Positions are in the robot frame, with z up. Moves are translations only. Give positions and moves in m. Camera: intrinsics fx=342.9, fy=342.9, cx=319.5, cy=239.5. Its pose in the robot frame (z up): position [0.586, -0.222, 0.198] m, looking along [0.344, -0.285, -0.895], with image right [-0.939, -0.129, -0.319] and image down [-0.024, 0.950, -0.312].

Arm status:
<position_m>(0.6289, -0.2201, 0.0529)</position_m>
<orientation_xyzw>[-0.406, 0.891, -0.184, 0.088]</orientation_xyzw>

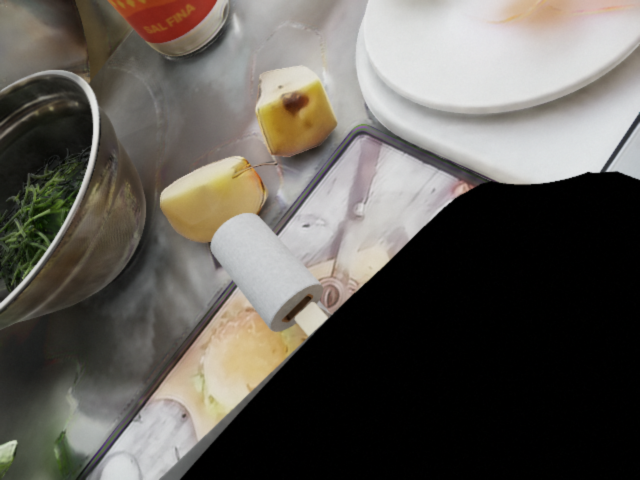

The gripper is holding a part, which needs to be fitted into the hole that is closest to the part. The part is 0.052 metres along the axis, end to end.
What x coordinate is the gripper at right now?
0.6289 m
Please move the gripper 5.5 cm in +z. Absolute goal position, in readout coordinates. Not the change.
(0.6289, -0.2201, 0.1079)
